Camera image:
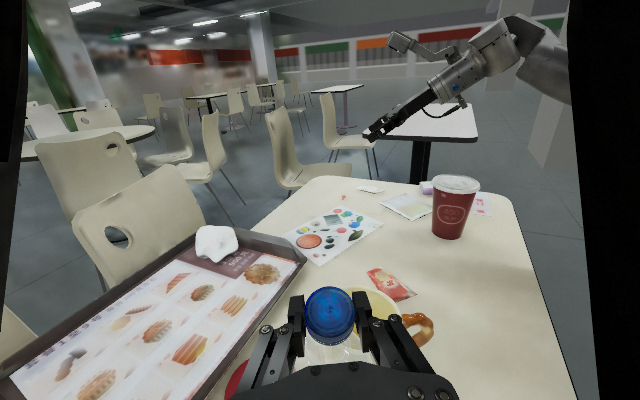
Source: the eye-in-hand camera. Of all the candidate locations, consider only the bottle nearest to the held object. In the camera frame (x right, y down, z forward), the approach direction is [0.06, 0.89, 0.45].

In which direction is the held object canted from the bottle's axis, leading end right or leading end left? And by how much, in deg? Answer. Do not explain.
0°
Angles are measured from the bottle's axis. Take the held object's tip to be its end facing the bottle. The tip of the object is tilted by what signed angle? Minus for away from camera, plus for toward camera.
-19°
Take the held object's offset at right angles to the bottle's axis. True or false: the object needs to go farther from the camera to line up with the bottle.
False
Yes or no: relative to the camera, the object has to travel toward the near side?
Yes
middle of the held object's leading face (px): (329, 319)
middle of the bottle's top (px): (325, 329)
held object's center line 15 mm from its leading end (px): (329, 310)
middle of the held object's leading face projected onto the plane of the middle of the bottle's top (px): (330, 325)
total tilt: 19°
